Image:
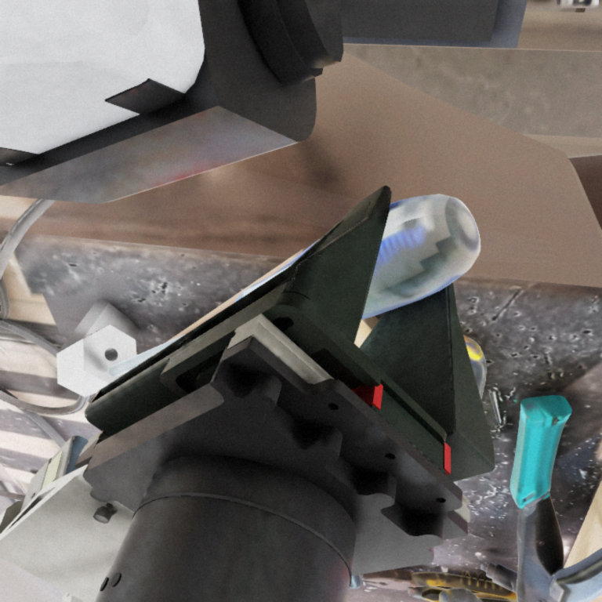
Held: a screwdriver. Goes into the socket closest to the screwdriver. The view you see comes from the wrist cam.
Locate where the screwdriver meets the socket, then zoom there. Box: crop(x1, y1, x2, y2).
crop(50, 330, 150, 430)
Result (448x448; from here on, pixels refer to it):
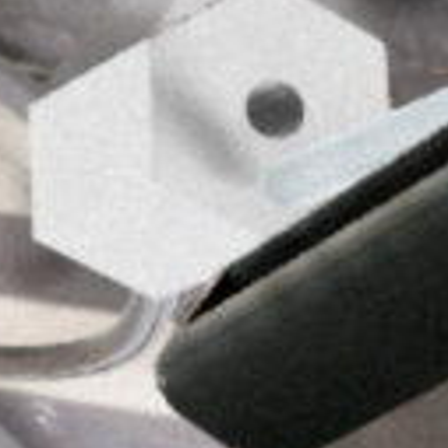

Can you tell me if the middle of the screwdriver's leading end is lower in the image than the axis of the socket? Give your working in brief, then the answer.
Leading end at (283, 185), socket at (275, 109)
Gap along the axis ≈ 6.2 mm
Pushed straight in, it lands at (264, 193)
Its miss has a component of 72.1 px down in the image
Scale that way ≈ 7.04 px/mm
Offset = 72.1 / 7.04 = 10.2 mm
Answer: Yes

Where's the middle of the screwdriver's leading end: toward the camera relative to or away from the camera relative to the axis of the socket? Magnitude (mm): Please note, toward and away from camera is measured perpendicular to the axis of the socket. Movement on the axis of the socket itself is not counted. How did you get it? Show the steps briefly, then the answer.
Leading end at (283, 185), socket at (275, 109)
Gap along the axis ≈ 6.2 mm
Pushed straight in, it lands at (264, 193)
Its miss has a component of 45.9 px toward the camera
Scale that way ≈ 6.77 px/mm
Offset = 45.9 / 6.77 = 6.8 mm
Answer: 6.8 mm toward
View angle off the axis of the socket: 27 degrees
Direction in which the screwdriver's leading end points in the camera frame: [-0.68, 0.28, 0.67]
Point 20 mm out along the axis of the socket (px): (339, 79)
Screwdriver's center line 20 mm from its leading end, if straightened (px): (349, 157)
